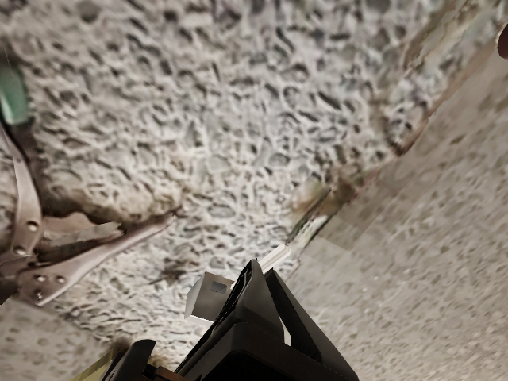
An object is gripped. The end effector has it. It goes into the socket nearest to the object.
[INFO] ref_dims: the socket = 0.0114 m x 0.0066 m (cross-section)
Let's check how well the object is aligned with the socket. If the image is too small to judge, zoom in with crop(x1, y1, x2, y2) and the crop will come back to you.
crop(190, 240, 290, 340)
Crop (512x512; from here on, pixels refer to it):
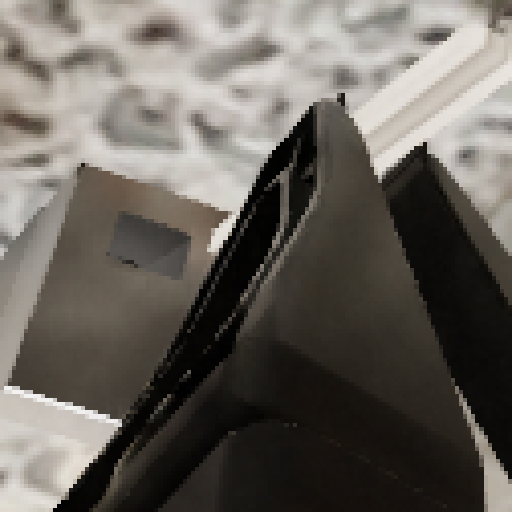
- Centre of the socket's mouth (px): (150, 245)
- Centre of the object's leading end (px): (224, 249)
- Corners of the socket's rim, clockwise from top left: (120, 210), (193, 234), (180, 281), (105, 257)
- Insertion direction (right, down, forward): [-0.35, 0.50, 0.79]
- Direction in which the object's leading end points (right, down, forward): [-0.52, 0.61, 0.60]
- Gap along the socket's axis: 1.9 mm
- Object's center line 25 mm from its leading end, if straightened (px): (278, 217)
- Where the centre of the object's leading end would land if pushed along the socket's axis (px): (220, 251)
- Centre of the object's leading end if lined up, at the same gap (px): (153, 243)

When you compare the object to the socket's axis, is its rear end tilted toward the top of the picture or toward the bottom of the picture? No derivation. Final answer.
Up

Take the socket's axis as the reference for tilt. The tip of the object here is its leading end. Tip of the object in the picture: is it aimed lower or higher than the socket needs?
lower

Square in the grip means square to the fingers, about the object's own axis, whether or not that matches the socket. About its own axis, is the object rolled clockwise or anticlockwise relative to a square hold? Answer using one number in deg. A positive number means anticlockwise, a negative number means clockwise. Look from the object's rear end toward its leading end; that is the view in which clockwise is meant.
1

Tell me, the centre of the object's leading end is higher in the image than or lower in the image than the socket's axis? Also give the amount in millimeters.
0.2 mm lower

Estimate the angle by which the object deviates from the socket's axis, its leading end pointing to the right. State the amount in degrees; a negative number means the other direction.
-12

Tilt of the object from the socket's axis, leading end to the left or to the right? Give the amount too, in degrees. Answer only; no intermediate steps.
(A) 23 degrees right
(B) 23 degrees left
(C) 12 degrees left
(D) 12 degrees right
C

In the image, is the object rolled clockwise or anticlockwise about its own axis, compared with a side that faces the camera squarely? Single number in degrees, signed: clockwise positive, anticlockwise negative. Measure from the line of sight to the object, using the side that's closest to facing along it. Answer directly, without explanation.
-32
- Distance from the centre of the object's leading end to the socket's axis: 10.7 mm
